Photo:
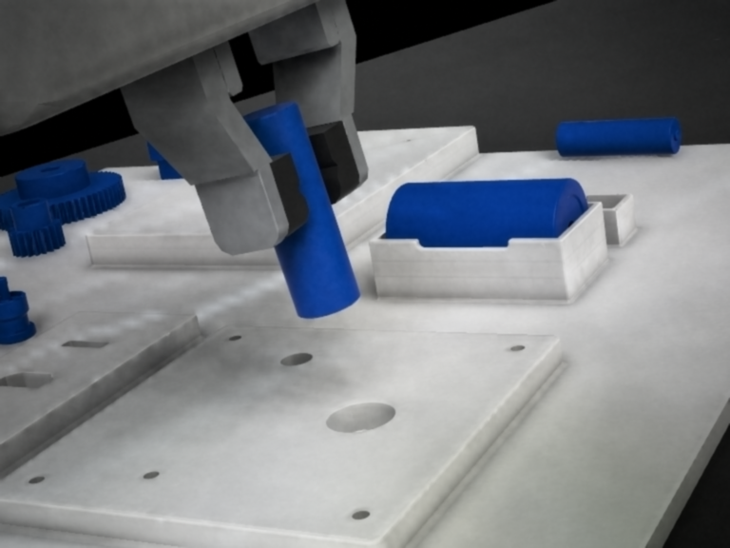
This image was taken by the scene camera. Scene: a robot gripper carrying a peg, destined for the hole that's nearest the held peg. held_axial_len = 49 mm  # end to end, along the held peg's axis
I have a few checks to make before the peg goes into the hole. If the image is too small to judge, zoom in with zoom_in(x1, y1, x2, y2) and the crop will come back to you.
zoom_in(150, 100, 590, 540)
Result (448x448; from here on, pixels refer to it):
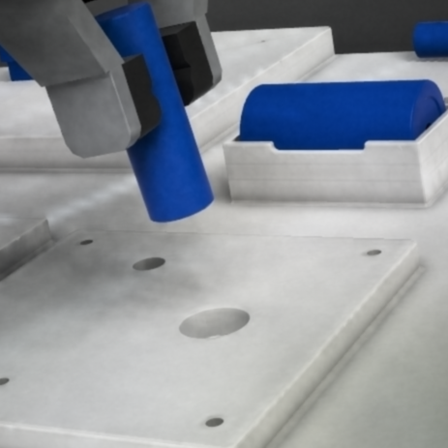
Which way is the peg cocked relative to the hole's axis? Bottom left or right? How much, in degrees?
8° right
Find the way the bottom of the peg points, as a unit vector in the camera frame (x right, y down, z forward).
[0.30, 0.92, 0.25]
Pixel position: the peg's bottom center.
(182, 209)
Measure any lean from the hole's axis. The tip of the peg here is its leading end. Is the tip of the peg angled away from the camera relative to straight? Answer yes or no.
no
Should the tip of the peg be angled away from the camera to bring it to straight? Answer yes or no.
yes
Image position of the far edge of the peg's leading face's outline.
(181, 200)
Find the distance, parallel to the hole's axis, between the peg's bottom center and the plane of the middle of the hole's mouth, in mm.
30 mm
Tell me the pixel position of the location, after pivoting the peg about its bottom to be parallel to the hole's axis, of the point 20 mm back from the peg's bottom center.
(168, 129)
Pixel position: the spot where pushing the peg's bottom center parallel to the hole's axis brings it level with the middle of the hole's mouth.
(203, 322)
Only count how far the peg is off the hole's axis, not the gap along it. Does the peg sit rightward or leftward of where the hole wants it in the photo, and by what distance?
Leftward, 3 mm
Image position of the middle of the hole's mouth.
(214, 322)
